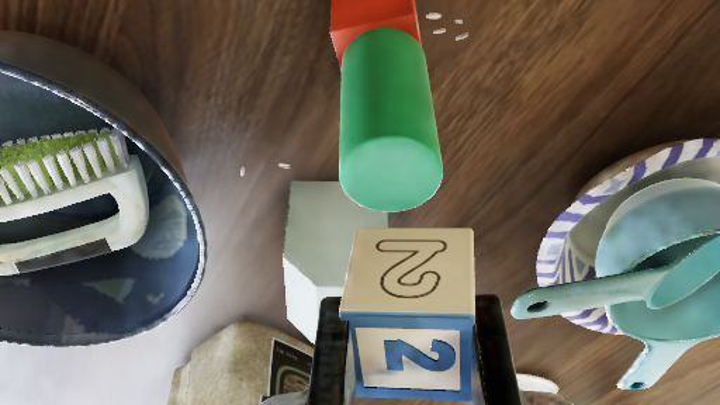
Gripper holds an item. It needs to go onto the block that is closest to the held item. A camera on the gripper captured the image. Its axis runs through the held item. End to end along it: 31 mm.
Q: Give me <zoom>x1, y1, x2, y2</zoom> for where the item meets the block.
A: <zoom>250, 15, 640, 405</zoom>
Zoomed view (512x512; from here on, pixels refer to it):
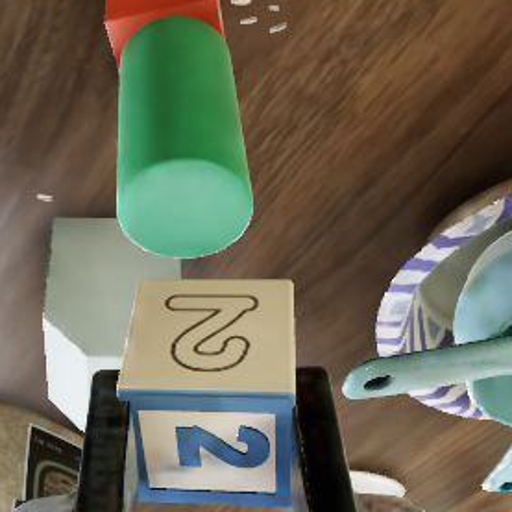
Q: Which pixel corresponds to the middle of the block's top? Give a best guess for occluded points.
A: (185, 213)
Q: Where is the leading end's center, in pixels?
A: (218, 334)
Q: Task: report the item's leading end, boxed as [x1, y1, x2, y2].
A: [137, 277, 293, 386]
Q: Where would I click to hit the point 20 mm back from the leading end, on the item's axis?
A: (212, 407)
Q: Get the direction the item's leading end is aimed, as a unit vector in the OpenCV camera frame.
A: [0.12, -0.61, 0.78]
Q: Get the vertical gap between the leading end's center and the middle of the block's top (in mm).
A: 20 mm
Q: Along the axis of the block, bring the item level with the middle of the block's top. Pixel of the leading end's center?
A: (211, 266)
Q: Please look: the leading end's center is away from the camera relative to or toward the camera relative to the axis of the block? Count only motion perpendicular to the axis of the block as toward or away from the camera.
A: Away
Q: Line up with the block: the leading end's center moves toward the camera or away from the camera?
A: Toward
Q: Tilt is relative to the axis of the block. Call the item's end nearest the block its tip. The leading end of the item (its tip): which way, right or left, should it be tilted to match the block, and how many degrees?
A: Left, 7°
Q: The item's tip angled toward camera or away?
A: away
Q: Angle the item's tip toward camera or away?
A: toward
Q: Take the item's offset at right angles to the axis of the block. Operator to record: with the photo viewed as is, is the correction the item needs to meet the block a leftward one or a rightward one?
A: Leftward
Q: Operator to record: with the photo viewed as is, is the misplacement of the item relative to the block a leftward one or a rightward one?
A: Rightward
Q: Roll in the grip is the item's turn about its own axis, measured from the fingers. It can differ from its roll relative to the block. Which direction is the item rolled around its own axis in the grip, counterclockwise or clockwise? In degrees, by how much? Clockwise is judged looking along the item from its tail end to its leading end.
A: Counterclockwise, 2°
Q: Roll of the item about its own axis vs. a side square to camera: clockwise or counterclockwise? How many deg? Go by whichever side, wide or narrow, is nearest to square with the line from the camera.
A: Counterclockwise, 6°
